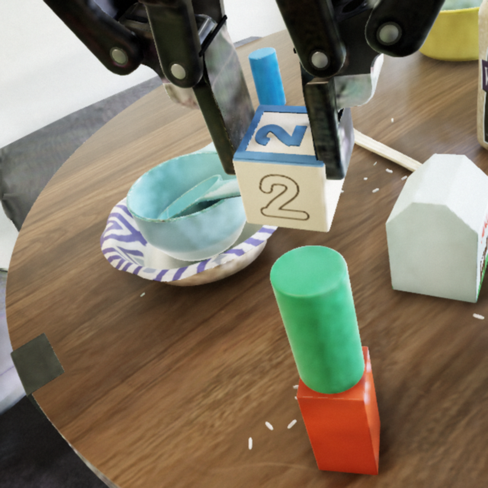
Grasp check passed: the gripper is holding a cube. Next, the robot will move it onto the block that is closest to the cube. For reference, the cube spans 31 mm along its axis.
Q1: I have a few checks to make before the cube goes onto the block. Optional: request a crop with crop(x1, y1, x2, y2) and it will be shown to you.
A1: crop(120, 90, 420, 390)
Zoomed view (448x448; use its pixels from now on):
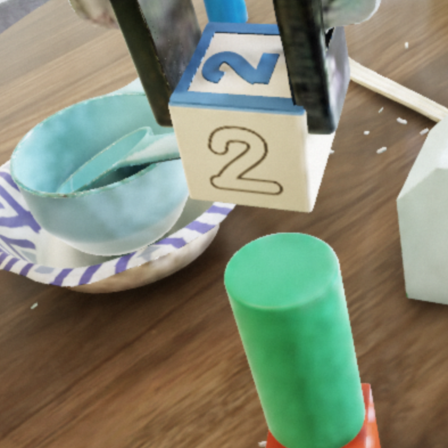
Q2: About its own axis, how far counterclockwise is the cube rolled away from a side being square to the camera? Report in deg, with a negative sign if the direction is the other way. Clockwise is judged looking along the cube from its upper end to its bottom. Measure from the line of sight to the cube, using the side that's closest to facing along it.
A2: -20
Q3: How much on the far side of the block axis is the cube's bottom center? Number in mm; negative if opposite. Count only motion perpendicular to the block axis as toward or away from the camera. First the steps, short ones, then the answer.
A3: Bottom at (264, 163), block at (279, 267)
Gap along the axis ≈ 19.6 mm
Pushed straight on, it lands at (278, 223)
Its miss has a component of 42.6 px to the far side
Scale that way ≈ 2.48 px/mm
Offset = 42.6 / 2.48 = 17.2 mm
Answer: 17.2
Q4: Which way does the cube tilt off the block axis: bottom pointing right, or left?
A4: left
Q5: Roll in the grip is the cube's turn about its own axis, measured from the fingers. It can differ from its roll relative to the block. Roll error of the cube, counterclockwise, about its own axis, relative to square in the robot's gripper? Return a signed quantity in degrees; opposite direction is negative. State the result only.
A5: 2
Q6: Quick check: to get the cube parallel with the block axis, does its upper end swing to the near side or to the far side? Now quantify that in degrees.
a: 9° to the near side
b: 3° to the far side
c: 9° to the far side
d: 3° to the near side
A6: c
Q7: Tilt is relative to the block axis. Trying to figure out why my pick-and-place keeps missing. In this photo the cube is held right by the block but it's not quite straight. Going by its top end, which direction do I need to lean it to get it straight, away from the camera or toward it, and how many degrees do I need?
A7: Away from the camera, 9°
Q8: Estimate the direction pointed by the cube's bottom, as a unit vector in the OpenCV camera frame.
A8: [0.17, 0.67, 0.73]
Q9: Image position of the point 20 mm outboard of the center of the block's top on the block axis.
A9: (265, 204)
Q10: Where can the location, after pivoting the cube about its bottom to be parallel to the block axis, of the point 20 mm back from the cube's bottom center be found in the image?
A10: (249, 95)
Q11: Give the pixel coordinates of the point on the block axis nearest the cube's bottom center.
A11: (265, 205)
